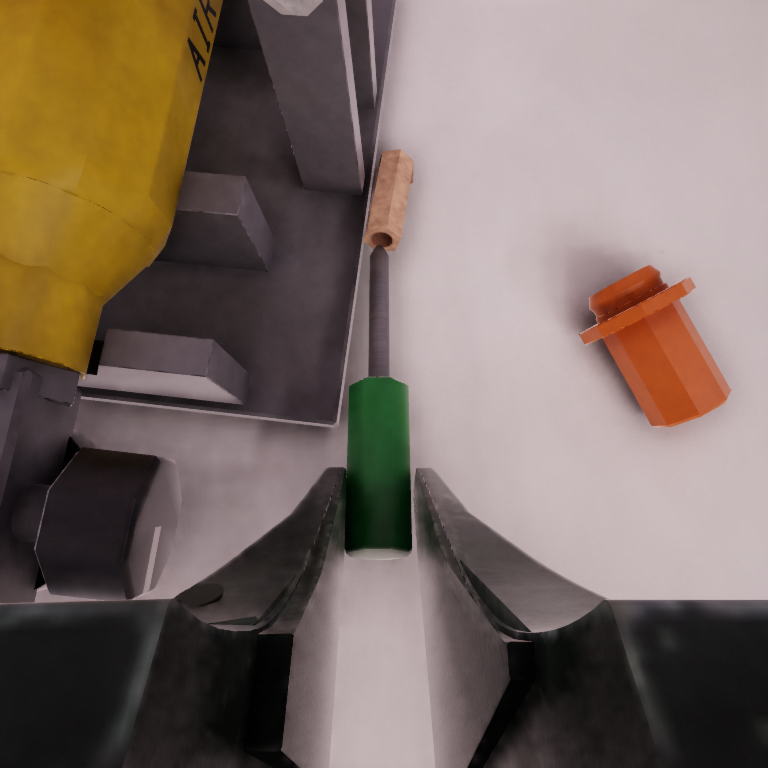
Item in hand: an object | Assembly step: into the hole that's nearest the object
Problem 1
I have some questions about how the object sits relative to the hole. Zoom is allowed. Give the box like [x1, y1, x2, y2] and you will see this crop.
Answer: [300, 180, 440, 320]
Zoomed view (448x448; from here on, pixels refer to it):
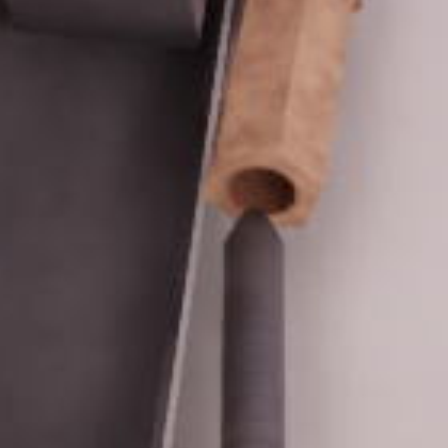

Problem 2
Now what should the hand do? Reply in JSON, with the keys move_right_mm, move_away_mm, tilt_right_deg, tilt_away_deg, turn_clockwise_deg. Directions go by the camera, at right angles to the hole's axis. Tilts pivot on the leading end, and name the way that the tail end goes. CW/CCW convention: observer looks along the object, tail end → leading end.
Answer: {"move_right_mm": 0.3, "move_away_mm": -2.0, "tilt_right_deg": -8, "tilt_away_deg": 1, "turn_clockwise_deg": 0}
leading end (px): (254, 214)
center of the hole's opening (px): (262, 191)
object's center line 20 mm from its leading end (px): (253, 383)
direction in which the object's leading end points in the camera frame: [0.00, -0.89, 0.45]
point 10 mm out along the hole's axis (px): (247, 272)
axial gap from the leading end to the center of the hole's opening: 1.3 mm
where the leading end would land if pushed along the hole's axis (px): (256, 204)
